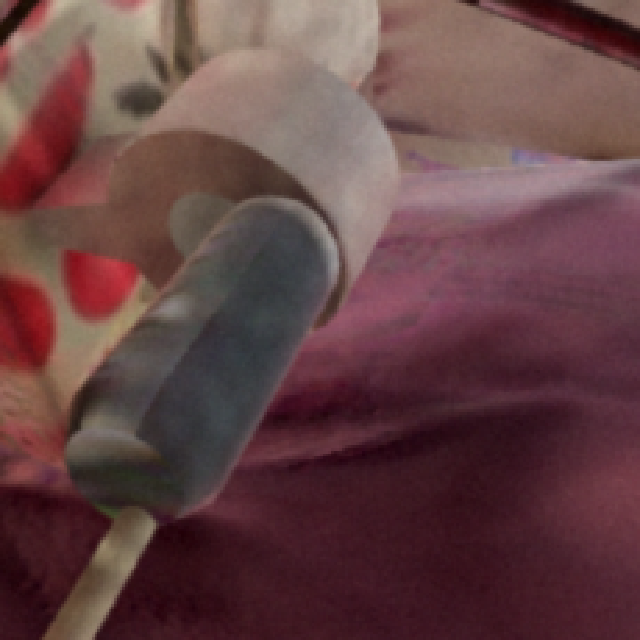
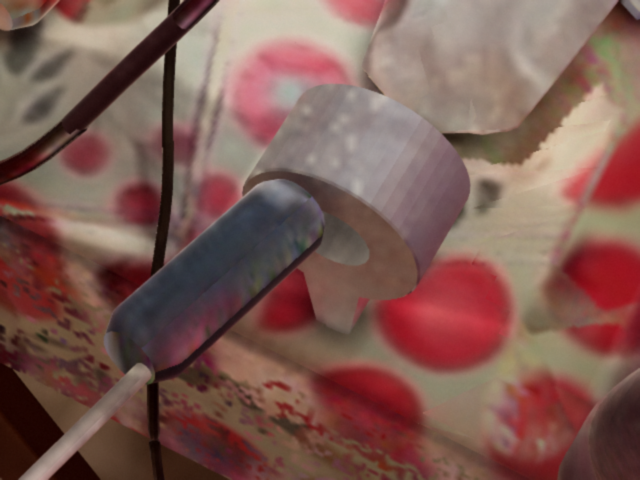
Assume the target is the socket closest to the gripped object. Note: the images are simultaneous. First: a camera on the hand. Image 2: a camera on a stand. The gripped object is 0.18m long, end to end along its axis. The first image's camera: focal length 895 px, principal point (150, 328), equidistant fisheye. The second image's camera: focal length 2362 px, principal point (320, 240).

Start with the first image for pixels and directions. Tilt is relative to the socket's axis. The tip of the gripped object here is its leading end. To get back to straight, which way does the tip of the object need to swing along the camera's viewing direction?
Toward the camera
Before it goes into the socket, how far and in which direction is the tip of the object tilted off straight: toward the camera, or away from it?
14° away from the camera
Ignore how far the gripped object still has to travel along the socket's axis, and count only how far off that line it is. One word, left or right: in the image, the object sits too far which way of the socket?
right
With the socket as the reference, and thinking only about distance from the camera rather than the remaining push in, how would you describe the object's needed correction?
Further from the camera
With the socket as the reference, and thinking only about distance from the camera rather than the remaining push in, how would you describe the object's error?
Closer to the camera than the target
